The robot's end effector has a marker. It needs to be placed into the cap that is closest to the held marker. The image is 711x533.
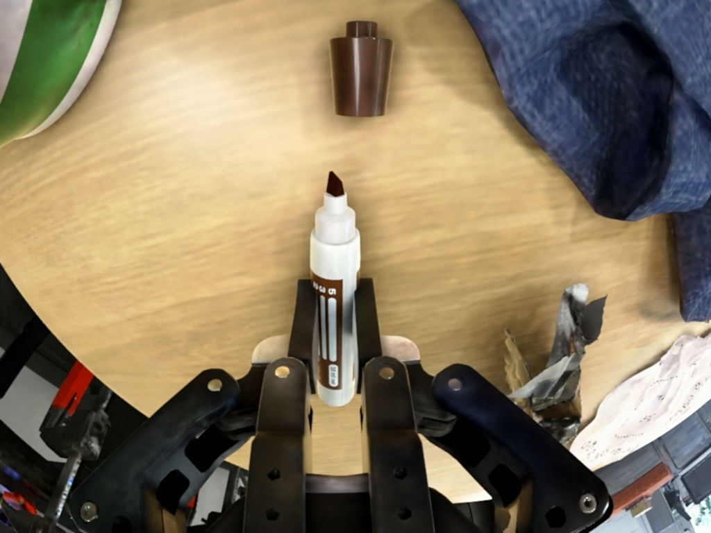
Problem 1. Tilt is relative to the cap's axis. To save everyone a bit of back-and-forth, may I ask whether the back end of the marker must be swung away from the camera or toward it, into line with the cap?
Toward
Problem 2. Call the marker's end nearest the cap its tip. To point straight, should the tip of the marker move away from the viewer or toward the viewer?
away
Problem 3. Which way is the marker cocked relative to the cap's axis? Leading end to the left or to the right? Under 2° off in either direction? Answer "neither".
neither
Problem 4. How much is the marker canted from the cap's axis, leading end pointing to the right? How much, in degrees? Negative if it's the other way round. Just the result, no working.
0.9
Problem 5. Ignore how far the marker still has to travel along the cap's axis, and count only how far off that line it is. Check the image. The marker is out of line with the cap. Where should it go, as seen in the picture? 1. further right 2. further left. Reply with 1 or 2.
1
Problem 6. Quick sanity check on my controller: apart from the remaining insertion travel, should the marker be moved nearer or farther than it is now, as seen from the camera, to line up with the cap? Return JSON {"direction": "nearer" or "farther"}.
{"direction": "farther"}
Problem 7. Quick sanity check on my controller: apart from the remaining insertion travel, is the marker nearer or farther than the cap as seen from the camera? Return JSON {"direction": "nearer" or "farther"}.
{"direction": "nearer"}
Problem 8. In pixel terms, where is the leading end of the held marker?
(334, 172)
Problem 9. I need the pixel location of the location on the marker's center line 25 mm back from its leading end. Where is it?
(334, 243)
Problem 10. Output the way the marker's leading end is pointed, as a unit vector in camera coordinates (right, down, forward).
[0.04, -0.80, -0.60]
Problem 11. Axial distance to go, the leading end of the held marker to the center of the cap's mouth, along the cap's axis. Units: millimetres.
16.5 mm
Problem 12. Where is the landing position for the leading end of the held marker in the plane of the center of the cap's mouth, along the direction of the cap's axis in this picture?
(334, 117)
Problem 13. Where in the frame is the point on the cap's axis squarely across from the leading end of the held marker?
(358, 165)
